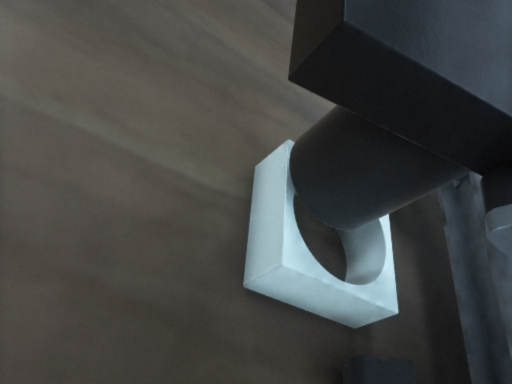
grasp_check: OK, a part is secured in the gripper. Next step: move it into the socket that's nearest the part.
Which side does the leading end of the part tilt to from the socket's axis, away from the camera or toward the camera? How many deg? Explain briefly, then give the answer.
Leading end at (334,178)
50 mm back along its center line: (458,96)
If it were straight, that would be at (468,89)
The difference has a component of 10.4 px toward the camera
At about 1.39 px/mm, that's 10.4 / 1.39 = 7.5 mm
Its tail end leans asin(7.5 / 50) = 9° that way, so its leading end points away from the camera
Answer: 9° away
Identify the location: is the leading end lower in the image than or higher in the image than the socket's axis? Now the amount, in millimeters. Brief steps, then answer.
Leading end at (334,178), socket at (342,224)
Gap along the axis ≈ 4.5 mm
Pushed straight in, it lands at (325,184)
Its miss has a component of 42.3 px up in the image
Scale that way ≈ 3.04 px/mm
Offset = 42.3 / 3.04 = 13.9 mm
Answer: 13.9 mm higher
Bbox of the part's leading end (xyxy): [288, 130, 376, 230]
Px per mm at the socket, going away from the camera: 1.9
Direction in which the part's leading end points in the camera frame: [-0.48, 0.38, 0.79]
